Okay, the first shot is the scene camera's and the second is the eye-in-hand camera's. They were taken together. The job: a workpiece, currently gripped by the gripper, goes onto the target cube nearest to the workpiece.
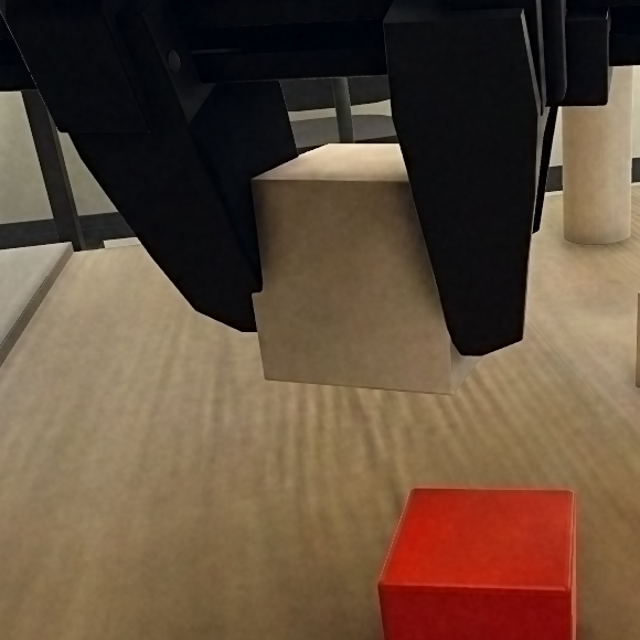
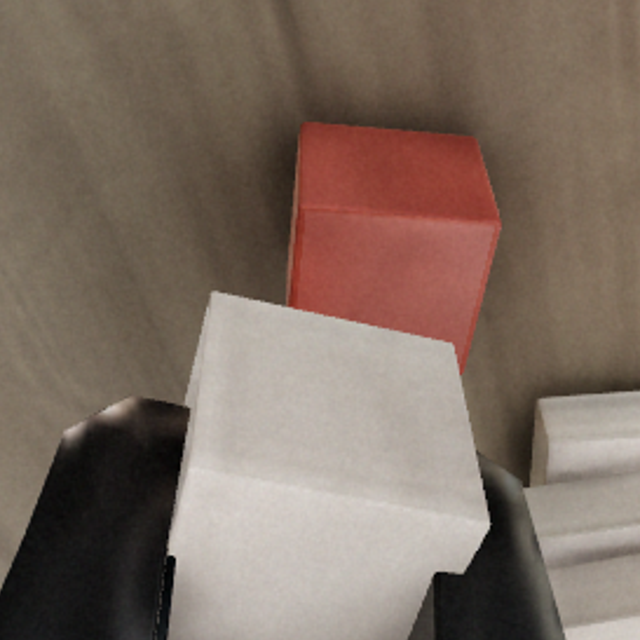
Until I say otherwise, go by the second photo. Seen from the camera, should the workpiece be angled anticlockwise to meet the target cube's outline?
Yes

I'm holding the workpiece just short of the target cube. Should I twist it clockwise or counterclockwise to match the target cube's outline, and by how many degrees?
Counterclockwise, 10 degrees.

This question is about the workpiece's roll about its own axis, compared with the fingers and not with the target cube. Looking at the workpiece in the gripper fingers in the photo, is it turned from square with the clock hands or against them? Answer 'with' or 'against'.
with

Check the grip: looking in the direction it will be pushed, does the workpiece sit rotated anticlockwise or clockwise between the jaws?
It sits rotated clockwise between the jaws.

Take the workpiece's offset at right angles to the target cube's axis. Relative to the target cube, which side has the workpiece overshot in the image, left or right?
Left

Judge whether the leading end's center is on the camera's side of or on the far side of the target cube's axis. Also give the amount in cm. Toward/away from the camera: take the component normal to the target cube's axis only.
0.5 cm to the camera's side

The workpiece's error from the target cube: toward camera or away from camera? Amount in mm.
Toward camera, 5 mm.
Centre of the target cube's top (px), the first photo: (482, 532)
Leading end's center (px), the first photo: (393, 351)
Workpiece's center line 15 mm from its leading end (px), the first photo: (384, 255)
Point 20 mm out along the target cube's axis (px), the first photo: (475, 421)
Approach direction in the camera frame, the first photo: [0.06, 0.90, 0.43]
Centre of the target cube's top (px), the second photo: (386, 298)
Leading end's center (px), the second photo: (303, 409)
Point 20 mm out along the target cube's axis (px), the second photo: (395, 384)
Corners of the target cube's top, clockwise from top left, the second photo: (297, 205), (504, 222), (464, 379), (282, 366)
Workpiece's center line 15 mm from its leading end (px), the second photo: (303, 497)
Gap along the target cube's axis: 3.0 cm
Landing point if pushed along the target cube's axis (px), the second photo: (305, 272)
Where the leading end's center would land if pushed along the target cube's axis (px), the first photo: (409, 519)
